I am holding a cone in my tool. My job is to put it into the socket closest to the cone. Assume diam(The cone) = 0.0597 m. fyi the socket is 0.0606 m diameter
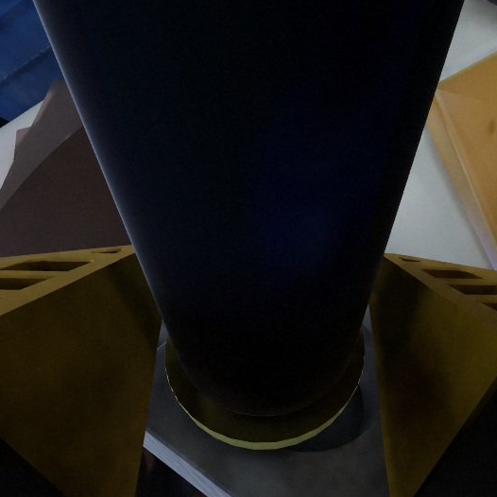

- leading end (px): [269, 352]
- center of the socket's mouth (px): [307, 363]
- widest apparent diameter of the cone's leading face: 188 px
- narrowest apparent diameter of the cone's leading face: 169 px
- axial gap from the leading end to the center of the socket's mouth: 8.7 mm
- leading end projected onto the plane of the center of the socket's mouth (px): [267, 364]
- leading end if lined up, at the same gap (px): [311, 350]

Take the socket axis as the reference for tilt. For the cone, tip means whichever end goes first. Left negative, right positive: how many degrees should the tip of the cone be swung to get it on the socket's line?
-4°

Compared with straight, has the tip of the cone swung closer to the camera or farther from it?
farther

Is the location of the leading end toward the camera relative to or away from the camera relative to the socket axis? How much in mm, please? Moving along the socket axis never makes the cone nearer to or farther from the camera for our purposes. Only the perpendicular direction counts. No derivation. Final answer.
toward, 4.3 mm

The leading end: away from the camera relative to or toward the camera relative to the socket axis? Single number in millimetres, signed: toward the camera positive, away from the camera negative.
4.3

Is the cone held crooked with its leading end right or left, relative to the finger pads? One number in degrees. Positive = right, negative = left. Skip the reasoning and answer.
-1
